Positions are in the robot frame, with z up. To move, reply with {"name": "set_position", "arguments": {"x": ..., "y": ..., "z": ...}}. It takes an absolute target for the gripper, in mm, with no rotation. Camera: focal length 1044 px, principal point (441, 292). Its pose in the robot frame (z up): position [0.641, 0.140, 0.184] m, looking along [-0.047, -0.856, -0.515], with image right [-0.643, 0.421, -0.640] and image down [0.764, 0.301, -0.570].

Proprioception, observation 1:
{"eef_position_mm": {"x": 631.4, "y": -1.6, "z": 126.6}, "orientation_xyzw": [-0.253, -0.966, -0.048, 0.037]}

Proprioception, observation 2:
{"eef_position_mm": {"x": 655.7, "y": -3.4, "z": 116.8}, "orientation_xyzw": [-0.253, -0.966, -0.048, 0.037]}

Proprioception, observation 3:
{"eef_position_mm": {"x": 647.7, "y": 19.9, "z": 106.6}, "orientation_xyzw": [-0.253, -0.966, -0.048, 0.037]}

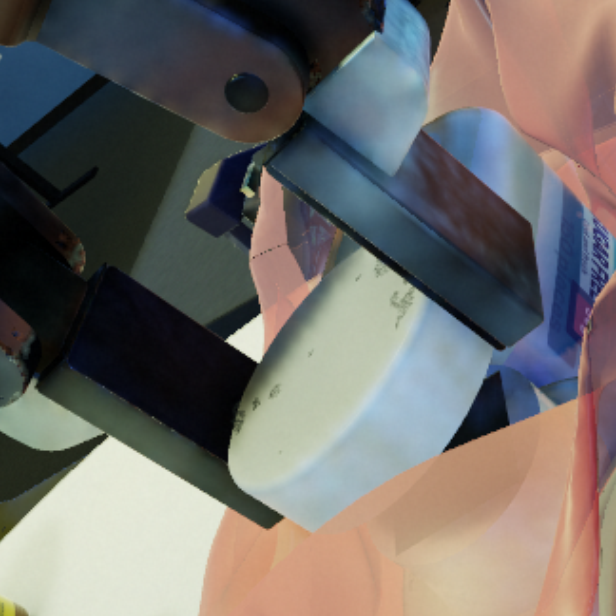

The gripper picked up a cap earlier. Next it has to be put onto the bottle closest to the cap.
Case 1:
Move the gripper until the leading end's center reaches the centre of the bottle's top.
{"name": "set_position", "arguments": {"x": 649.2, "y": 20.5, "z": 92.9}}
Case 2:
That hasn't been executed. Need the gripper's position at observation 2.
{"x": 655.7, "y": -3.4, "z": 116.8}
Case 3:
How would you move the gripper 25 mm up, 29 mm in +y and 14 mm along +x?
{"name": "set_position", "arguments": {"x": 661.7, "y": 48.9, "z": 131.6}}
